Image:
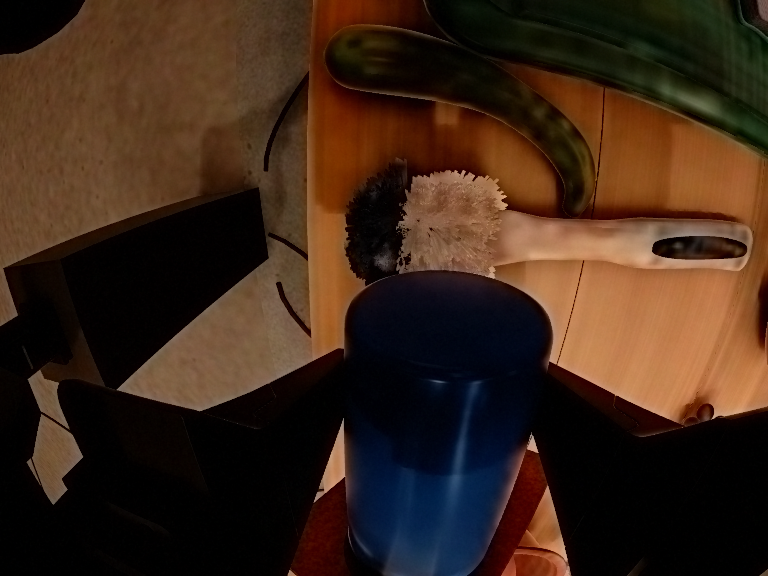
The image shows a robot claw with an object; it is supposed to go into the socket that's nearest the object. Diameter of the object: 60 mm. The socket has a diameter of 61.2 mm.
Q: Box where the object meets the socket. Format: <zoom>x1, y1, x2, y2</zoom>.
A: <zoom>240, 176, 640, 576</zoom>
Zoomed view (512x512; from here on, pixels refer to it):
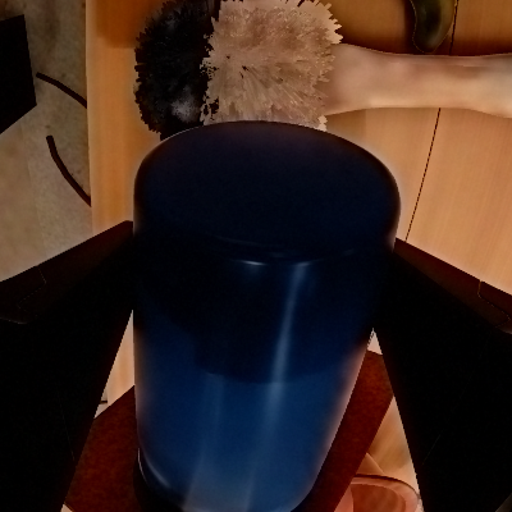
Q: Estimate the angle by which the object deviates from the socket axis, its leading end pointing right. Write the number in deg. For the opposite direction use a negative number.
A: -2
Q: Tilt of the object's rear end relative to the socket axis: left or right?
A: right
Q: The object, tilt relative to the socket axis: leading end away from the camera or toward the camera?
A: away
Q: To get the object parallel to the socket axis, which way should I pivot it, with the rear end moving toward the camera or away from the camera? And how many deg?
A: away, 3 degrees
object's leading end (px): (230, 449)
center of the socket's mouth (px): (219, 471)
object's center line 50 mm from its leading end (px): (245, 360)
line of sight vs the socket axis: 28 degrees
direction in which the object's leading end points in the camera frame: [-0.01, 0.91, 0.42]
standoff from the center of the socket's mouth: 17 mm
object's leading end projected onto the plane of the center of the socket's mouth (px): (227, 471)
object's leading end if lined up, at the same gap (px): (222, 449)
